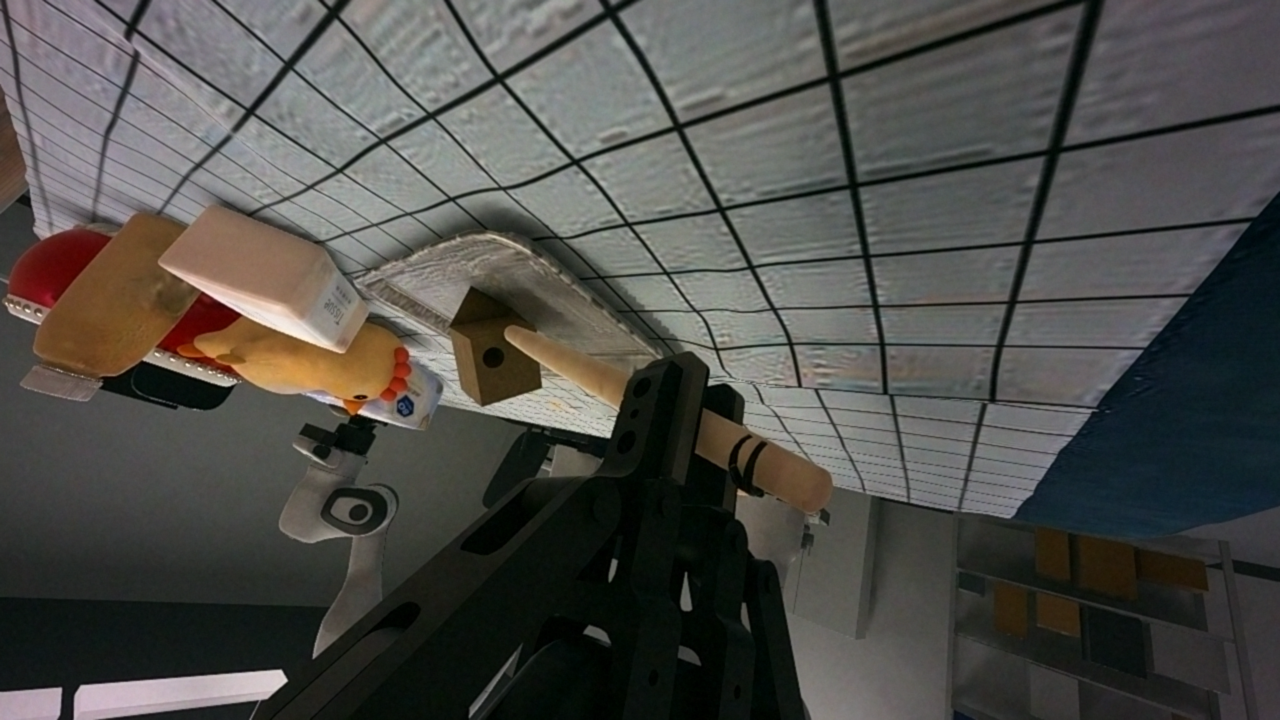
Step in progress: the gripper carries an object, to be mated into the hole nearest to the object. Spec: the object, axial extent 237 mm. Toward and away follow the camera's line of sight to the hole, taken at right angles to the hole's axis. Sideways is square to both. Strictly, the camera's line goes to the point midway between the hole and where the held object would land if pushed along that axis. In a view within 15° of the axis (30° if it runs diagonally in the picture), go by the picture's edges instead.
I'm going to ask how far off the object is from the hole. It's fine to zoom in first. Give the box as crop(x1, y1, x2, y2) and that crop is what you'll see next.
crop(450, 280, 570, 400)
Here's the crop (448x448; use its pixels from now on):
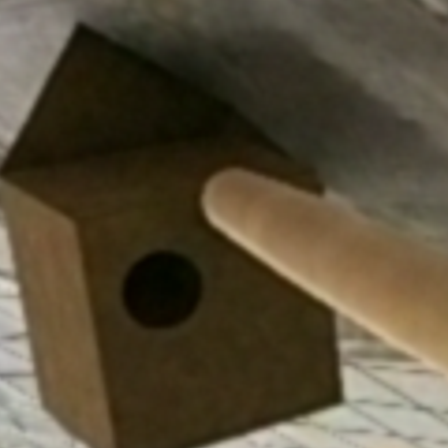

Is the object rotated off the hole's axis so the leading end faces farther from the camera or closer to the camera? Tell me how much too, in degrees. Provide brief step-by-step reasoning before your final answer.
Leading end at (234, 198)
50 mm back along its center line: (320, 243)
If it were straight, that would be at (366, 259)
The difference has a component of 45.9 px closer to the camera
At about 5.62 px/mm, that's 45.9 / 5.62 = 8.2 mm
Its rear end leans asin(8.2 / 50) = 9° that way, so its leading end points farther from the camera
So: 9 deg farther

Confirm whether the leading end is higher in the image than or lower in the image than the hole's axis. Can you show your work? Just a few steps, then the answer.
Leading end at (234, 198), hole at (163, 289)
Gap along the axis ≈ 9.3 mm
Pushed straight in, it lands at (213, 189)
Its miss has a component of 112.1 px up in the image
Scale that way ≈ 5.42 px/mm
Offset = 112.1 / 5.42 = 20.7 mm
So: Higher
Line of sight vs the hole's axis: 26 deg
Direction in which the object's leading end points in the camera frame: [-0.52, -0.19, 0.83]
